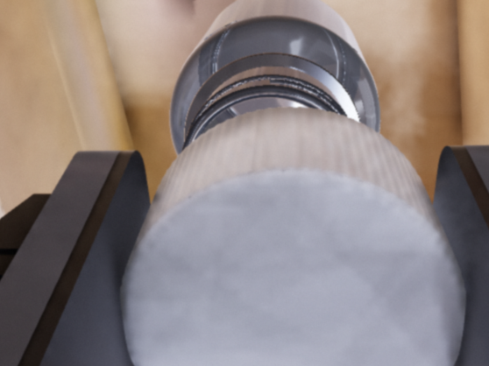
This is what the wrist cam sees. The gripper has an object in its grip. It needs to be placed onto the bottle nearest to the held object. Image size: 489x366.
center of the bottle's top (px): [269, 175]
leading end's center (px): [289, 240]
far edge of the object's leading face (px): [282, 351]
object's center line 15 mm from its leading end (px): [289, 309]
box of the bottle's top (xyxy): [178, 86, 360, 255]
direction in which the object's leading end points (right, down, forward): [0.06, -0.45, 0.89]
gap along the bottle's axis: 32.4 mm
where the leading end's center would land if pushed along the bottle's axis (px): [290, 152]
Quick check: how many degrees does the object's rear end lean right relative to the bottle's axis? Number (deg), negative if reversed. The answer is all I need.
1
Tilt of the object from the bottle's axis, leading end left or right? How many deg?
left, 1°
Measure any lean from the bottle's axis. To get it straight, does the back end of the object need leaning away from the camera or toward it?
Toward the camera
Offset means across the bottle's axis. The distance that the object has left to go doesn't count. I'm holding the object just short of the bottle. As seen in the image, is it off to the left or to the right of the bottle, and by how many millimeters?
To the right, 3.5 mm
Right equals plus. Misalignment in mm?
3.5 mm
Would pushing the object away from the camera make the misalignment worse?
No
